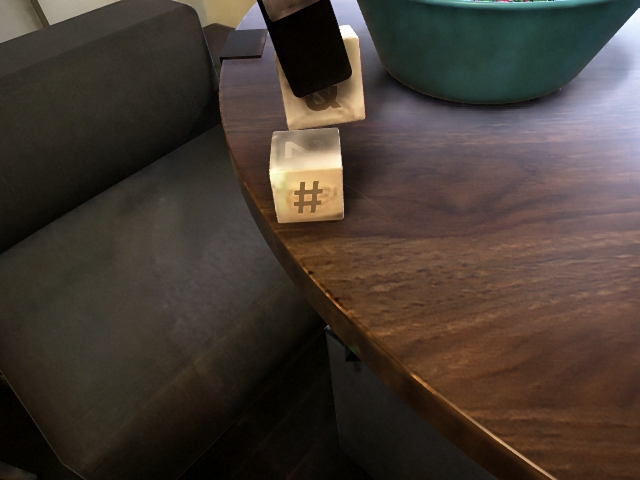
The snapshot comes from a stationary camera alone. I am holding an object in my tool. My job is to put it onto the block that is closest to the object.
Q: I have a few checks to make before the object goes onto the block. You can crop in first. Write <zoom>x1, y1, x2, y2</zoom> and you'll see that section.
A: <zoom>220, 30, 450, 260</zoom>
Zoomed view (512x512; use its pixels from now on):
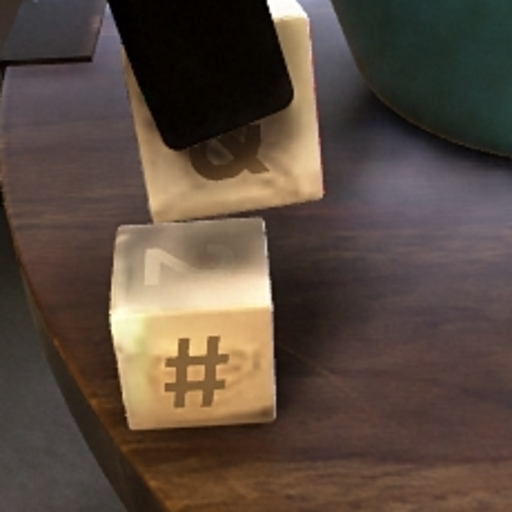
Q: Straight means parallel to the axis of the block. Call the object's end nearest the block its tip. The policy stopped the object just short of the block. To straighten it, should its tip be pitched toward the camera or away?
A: Its tip should be pitched away from the camera.
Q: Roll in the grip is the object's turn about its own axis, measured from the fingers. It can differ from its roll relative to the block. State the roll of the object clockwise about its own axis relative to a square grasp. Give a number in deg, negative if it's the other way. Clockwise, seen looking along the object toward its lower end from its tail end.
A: 1
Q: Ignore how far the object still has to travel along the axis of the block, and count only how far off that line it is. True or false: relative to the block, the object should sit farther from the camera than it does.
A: False
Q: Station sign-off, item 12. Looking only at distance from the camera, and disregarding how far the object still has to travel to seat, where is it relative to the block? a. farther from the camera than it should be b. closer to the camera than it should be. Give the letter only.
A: a
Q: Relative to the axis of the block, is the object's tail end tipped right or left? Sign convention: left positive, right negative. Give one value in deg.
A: 4
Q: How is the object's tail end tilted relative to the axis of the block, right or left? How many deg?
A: left, 4°
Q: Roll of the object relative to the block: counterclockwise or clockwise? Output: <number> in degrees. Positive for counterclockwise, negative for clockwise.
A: 3
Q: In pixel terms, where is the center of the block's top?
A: [189, 262]
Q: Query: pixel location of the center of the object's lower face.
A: [233, 187]
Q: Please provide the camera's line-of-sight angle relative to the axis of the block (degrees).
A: 55°
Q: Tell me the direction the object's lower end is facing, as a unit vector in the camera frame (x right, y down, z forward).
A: [0.14, 0.83, 0.54]
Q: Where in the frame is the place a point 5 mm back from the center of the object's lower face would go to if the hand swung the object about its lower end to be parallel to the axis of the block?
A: [231, 162]
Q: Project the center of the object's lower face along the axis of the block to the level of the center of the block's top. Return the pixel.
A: [236, 248]
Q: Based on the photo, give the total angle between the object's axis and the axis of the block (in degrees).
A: 14°
